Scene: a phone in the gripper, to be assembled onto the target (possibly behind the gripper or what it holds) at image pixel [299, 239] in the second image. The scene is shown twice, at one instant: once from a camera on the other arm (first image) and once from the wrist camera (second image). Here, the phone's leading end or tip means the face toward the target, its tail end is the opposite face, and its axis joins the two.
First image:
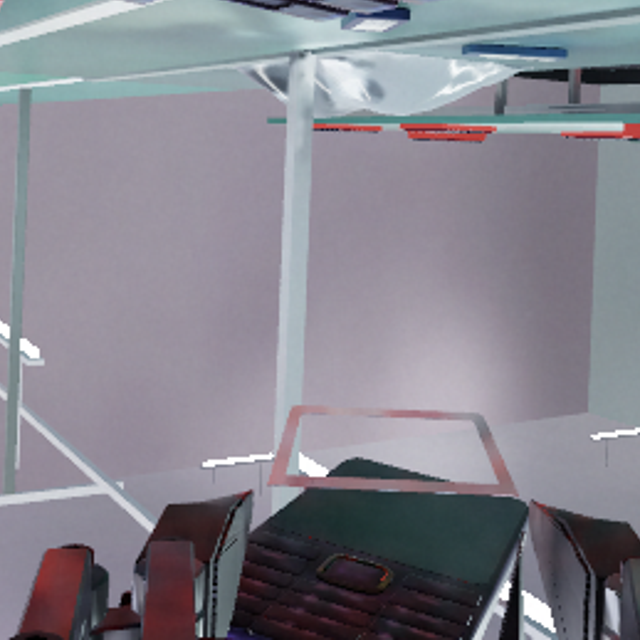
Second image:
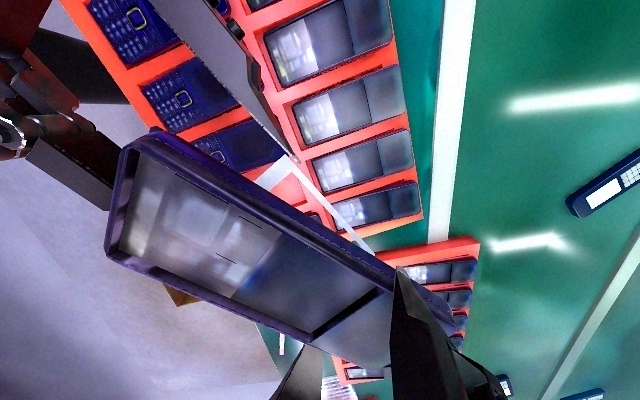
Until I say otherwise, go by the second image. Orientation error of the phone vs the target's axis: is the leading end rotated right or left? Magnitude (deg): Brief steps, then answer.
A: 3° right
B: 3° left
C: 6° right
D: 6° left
Leading end at (296, 269)
10 mm back along its center line: (292, 290)
If it were straight, that would be at (295, 289)
The difference has a component of 2.7 px left
At about 2.7 px/mm, that's 2.7 / 2.7 = 1.0 mm
Its tail end leans asin(1.0 / 10) = 6° that way, so its leading end points right
So: C
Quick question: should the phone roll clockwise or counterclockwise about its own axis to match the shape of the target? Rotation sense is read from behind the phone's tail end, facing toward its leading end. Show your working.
Across its leading end, its midline runs from (138, 186) to (405, 326)
Matched to the target, that would run from (155, 150) to (378, 338)
So it's rolled about 15° counterclockwise
So: clockwise
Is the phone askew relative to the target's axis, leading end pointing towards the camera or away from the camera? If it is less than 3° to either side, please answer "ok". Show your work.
If it were straight, the phone would be seen about 44° from end-on
It's seen about 50° from end-on
Its tail end leans 50 - 44 = 6° away from the camera, so its leading end points towards the camera
So: towards
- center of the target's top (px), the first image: (389, 444)
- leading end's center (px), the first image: (384, 538)
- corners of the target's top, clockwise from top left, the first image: (290, 404), (483, 411), (520, 497), (265, 487)
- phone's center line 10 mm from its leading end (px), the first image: (376, 582)
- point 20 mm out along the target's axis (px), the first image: (386, 533)
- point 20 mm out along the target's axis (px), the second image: (297, 267)
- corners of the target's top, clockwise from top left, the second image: (209, 220), (285, 153), (377, 255), (309, 299)
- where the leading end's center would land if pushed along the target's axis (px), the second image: (299, 239)
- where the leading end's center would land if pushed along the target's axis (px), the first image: (388, 444)
